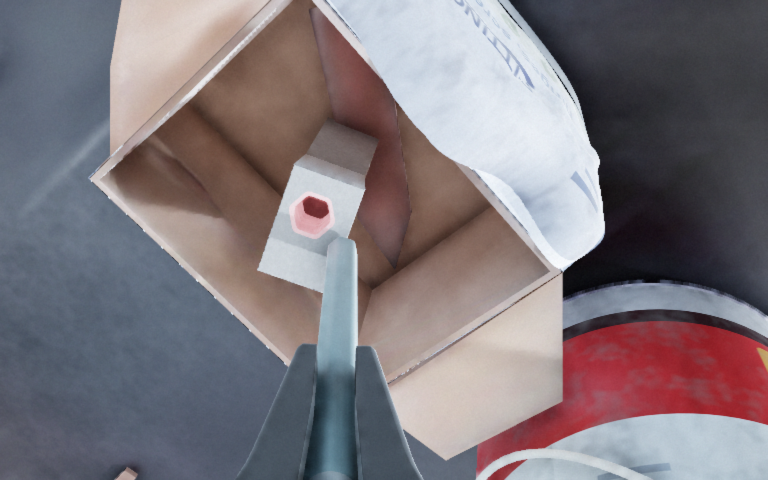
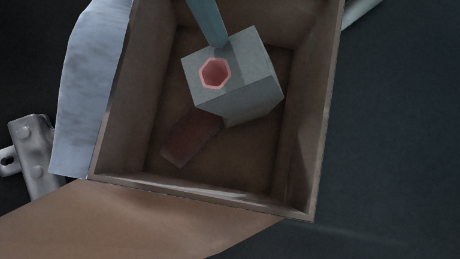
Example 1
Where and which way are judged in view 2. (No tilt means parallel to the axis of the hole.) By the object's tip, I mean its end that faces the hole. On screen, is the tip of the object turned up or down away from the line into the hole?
down
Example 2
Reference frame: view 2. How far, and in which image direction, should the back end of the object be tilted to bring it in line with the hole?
6.2° to the left
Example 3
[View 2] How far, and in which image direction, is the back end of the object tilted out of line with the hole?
6.2° to the right
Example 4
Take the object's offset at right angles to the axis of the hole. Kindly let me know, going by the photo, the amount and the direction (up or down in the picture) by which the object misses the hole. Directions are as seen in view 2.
Up, 13.0 mm
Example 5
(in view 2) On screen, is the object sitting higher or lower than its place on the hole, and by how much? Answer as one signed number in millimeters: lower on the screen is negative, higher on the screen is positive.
+13.0 mm
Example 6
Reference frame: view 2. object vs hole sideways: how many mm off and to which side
2.2 mm, right
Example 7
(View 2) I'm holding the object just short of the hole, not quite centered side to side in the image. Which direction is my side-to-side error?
Rightward.
